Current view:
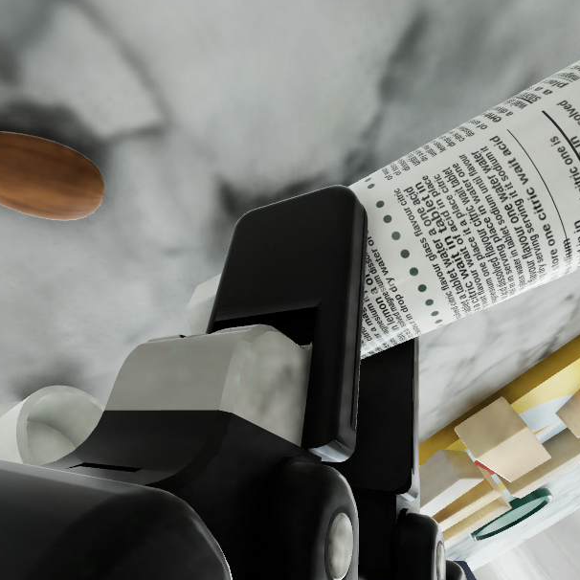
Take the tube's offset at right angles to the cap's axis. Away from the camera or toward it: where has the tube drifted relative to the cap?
Away from it

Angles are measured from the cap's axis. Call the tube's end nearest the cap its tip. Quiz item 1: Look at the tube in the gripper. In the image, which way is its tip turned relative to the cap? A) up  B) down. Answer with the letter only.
A

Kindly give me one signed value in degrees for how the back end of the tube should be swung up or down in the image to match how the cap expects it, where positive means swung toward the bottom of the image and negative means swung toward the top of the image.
-10°

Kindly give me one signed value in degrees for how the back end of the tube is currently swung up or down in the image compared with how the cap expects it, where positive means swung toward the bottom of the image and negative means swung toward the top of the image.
+10°

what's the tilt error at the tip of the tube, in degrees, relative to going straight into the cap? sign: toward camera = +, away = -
-10°

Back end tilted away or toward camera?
toward

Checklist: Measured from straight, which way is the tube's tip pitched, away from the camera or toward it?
The tip is pitched 10° away from the camera.
